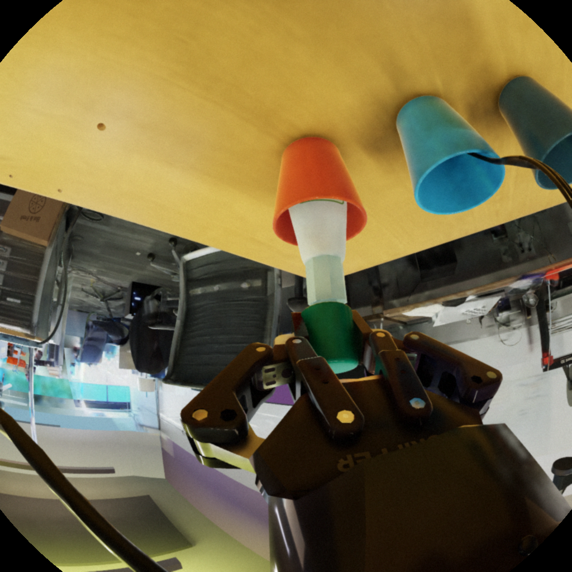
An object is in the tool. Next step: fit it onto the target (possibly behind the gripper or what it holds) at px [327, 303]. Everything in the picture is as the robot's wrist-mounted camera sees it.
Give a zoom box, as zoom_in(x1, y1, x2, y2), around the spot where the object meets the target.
zoom_in(280, 220, 410, 350)
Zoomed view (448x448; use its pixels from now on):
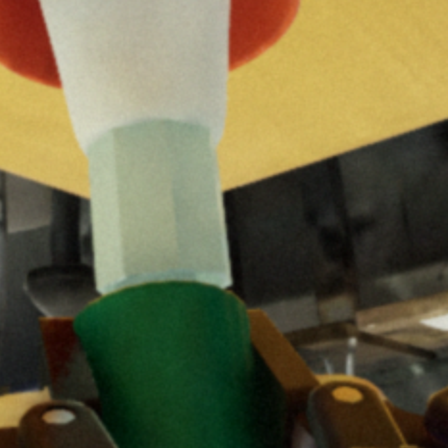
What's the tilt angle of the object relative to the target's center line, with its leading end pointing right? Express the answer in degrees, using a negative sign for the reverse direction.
-2
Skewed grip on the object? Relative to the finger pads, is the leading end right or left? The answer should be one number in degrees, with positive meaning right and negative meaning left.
2
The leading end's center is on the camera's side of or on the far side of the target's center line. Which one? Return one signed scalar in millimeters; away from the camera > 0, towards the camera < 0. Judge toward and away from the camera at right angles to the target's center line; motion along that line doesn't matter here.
-13.3
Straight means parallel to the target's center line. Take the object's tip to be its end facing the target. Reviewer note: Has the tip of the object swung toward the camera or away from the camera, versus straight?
The tip has swung 15° away from the camera.
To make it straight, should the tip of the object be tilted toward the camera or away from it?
The tip should be tilted 15° toward the camera.
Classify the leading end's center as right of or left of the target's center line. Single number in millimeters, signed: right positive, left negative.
-1.9
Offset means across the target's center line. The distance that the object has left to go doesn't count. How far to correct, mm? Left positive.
-1.9 mm
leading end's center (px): [158, 320]
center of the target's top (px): [165, 287]
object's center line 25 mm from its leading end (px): [171, 442]
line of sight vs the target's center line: 77°
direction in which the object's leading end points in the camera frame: [-0.02, -0.84, 0.55]
